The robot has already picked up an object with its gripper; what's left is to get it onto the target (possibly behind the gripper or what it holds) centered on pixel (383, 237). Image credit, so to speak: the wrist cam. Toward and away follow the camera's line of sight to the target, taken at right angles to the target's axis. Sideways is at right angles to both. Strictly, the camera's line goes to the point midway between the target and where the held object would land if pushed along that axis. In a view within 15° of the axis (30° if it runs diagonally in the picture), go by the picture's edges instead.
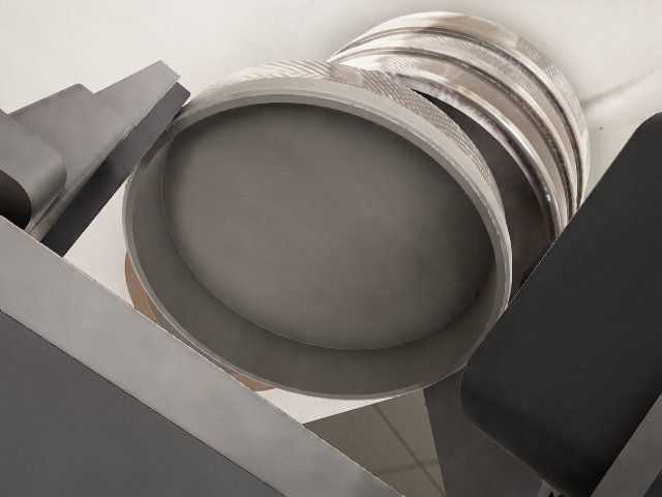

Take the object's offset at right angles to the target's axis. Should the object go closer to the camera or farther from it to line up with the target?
Farther
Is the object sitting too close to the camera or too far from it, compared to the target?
Too close
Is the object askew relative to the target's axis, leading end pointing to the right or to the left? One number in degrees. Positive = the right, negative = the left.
-13
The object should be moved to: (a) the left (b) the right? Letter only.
b
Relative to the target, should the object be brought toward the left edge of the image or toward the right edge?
It should be brought toward the right edge.
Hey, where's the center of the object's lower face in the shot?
(324, 227)
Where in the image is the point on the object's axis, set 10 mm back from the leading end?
(312, 261)
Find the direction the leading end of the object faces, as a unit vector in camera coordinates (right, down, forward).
[0.21, -0.62, 0.76]
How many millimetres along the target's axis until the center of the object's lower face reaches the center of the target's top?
10.6 mm
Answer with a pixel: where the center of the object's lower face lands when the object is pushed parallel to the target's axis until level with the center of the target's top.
(346, 201)
